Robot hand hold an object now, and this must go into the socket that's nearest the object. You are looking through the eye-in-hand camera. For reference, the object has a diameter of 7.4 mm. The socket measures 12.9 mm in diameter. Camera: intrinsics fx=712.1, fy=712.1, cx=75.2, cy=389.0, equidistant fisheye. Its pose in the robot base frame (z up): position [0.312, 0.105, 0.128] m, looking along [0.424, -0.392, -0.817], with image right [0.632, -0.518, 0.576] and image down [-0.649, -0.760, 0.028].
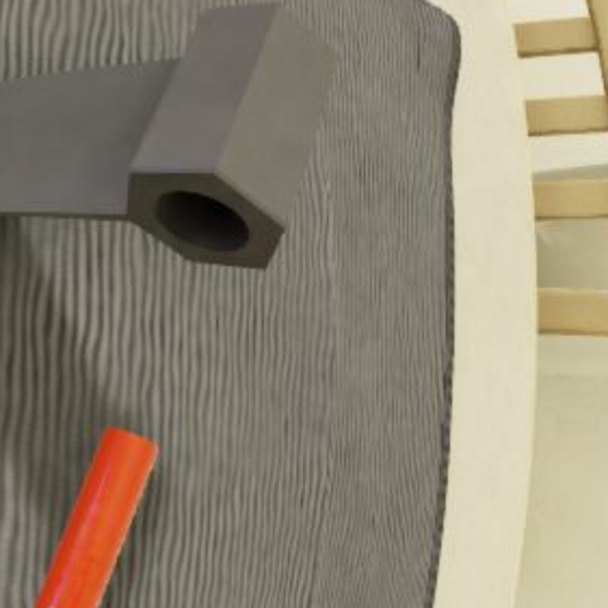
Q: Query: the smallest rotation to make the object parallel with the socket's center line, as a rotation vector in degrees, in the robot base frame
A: [0, -1, -1]
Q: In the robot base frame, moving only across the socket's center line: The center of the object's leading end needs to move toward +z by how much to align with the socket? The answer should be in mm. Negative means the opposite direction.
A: +7.4
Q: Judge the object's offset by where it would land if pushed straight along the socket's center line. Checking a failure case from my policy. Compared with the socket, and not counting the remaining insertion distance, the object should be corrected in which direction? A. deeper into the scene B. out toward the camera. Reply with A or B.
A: B
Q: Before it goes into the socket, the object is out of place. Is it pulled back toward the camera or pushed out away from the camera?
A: Pushed out
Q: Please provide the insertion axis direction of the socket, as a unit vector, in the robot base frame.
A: [0.92, 0.39, 0.00]
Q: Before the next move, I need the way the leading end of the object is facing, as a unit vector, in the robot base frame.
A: [0.92, 0.40, -0.01]
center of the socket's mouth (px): (201, 222)
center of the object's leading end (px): (131, 440)
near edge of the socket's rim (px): (210, 197)
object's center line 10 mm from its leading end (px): (103, 512)
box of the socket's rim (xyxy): [153, 191, 249, 251]
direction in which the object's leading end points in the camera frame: [0.37, -0.90, 0.25]
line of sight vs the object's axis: 77.9°
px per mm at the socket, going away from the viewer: 3.9
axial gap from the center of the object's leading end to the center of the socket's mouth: 26.9 mm
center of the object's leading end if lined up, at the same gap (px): (124, 415)
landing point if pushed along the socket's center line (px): (200, 264)
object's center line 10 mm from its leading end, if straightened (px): (102, 511)
